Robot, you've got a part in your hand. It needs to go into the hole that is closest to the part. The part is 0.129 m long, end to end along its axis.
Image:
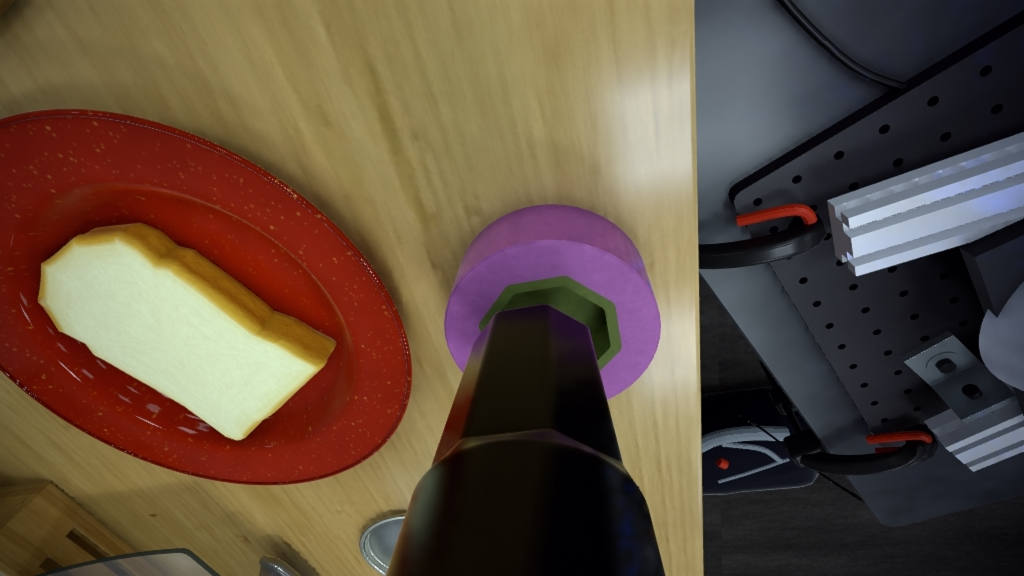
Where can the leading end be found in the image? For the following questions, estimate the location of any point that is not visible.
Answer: [534, 352]

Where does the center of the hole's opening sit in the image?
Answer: [550, 336]

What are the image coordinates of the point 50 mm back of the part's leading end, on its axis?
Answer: [531, 447]

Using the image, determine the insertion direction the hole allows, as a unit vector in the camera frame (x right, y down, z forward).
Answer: [0.07, -0.54, 0.84]

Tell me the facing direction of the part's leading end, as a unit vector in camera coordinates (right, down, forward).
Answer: [0.07, -0.54, 0.84]

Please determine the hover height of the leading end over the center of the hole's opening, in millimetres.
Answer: 20.6 mm

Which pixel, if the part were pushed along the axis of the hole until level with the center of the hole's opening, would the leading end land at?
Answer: [536, 324]

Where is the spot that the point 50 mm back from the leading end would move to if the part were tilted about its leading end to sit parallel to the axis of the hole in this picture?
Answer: [529, 447]

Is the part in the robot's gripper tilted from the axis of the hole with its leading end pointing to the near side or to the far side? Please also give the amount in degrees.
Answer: 0°

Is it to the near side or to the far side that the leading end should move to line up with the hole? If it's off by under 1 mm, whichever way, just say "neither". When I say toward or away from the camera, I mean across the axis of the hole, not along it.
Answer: Far side

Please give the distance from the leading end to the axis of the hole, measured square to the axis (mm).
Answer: 10.0 mm
